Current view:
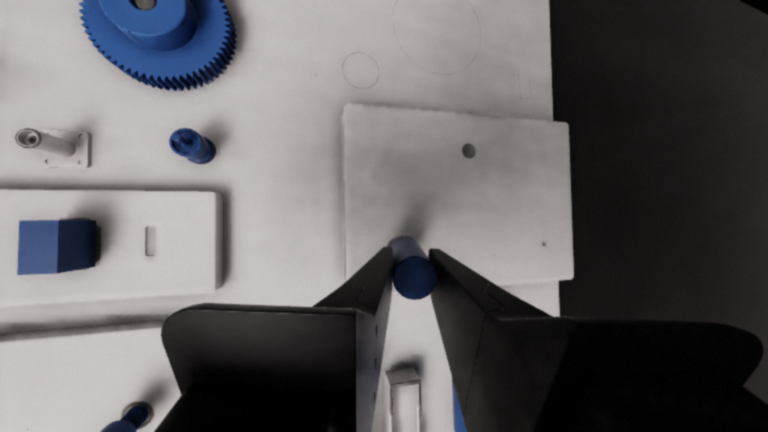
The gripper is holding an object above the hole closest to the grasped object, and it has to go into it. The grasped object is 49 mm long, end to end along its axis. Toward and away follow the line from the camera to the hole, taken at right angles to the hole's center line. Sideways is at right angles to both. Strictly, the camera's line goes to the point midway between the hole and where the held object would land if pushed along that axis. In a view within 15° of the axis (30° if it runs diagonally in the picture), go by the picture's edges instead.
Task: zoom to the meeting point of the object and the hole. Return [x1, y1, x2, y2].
[370, 190, 490, 310]
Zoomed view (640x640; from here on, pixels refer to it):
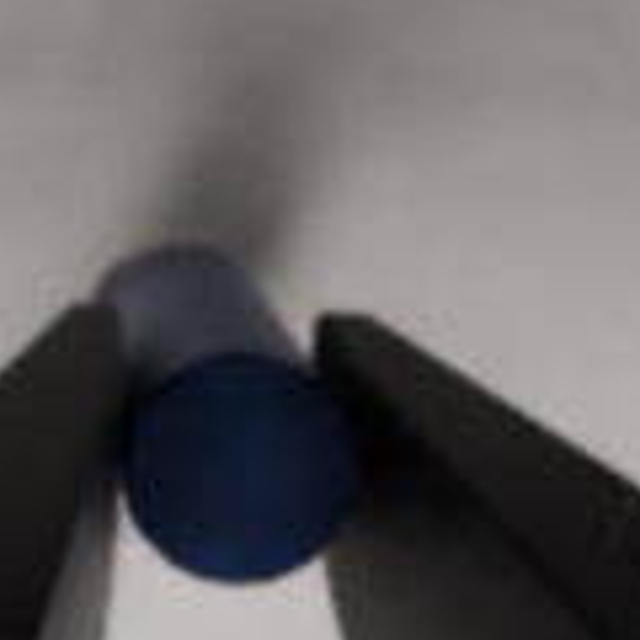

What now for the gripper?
Swing the object's tail end 10 deg toward the top of the picture and 10 deg to the far side, pivoting on its leading end. Move the object 1 mm toward the bottom of the picture and 1 mm to the near side. Then push it straight in.
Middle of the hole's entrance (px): (166, 323)
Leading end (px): (187, 319)
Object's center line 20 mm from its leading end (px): (205, 366)
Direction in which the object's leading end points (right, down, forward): [0.01, -0.07, 1.00]
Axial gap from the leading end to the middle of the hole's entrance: 3 mm
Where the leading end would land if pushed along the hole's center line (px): (180, 317)
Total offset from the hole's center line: 2 mm
